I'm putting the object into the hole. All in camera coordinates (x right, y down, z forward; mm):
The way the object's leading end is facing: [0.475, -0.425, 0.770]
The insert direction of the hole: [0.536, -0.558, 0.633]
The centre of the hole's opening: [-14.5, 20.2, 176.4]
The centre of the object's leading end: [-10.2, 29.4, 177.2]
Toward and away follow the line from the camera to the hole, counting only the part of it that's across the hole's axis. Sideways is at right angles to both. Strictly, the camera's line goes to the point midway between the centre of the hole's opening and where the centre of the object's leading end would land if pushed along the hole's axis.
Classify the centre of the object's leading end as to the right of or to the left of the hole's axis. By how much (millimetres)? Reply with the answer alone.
right, 9 mm
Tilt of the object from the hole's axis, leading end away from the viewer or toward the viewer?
away
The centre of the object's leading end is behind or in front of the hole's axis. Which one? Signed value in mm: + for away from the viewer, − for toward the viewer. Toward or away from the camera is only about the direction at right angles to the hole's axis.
+3
